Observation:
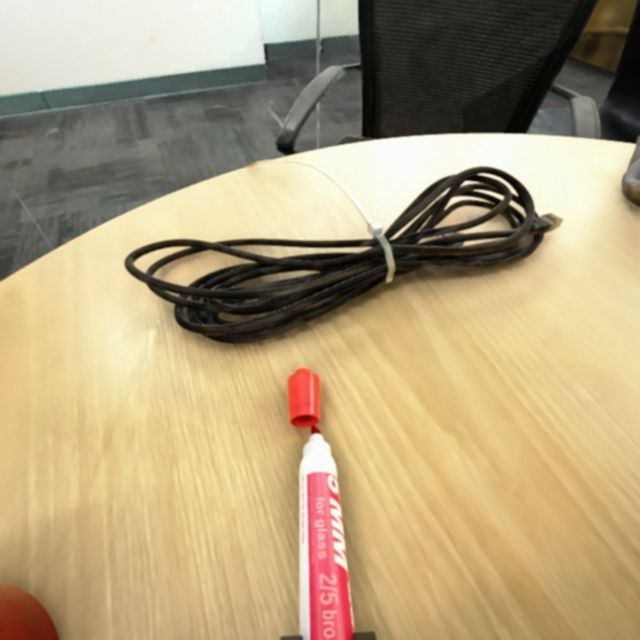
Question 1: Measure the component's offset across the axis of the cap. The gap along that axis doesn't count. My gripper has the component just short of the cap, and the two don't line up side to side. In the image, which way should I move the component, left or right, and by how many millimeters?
Left, 4.8 mm
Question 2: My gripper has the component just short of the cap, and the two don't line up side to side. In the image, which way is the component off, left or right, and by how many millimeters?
Right, 4.8 mm
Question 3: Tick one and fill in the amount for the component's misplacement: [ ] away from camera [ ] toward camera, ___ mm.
Away from camera, 3.0 mm
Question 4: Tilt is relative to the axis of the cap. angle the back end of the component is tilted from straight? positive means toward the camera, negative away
+16°
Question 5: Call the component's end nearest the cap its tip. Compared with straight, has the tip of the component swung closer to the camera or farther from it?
farther
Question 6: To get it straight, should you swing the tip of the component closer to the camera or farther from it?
closer
